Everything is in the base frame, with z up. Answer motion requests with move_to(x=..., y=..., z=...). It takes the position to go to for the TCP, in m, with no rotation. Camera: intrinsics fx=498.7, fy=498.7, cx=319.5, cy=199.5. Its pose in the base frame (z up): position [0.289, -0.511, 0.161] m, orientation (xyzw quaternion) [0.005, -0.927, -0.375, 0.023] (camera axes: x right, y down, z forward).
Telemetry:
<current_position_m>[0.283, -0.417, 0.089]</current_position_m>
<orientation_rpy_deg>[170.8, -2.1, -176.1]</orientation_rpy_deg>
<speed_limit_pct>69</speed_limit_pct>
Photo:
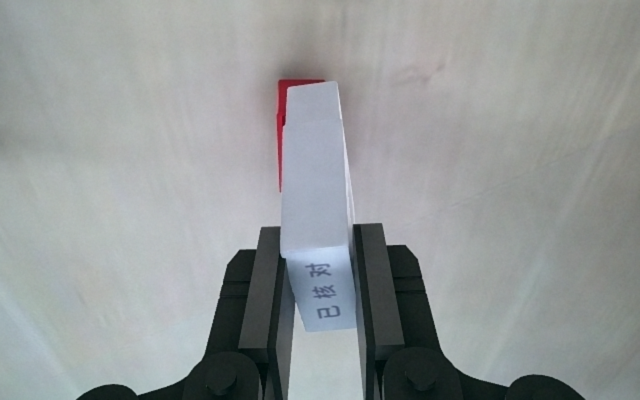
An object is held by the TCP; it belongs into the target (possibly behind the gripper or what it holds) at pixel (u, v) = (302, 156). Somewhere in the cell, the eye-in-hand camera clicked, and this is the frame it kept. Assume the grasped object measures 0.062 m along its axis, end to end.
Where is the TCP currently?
[0.283, -0.417, 0.089]
